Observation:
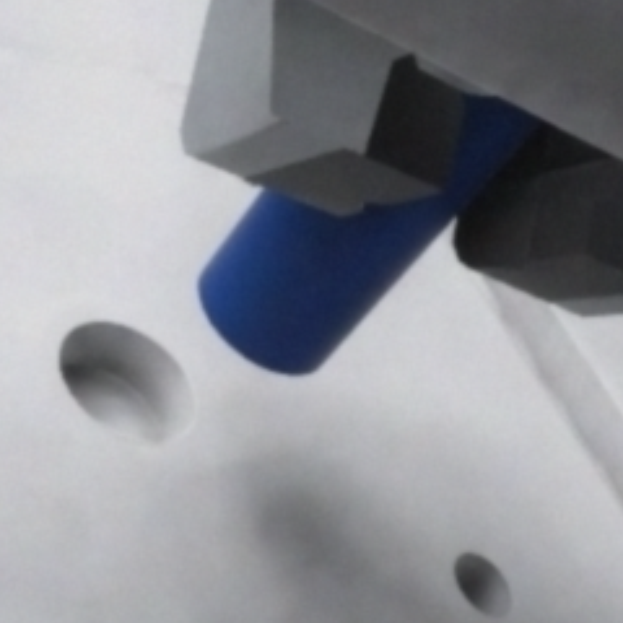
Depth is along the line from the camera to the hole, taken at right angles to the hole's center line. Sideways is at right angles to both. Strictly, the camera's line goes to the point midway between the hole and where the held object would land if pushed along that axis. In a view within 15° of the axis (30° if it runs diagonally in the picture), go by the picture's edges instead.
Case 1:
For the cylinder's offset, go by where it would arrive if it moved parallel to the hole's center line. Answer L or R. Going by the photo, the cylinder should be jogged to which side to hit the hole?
L
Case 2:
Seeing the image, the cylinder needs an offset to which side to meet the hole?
The left
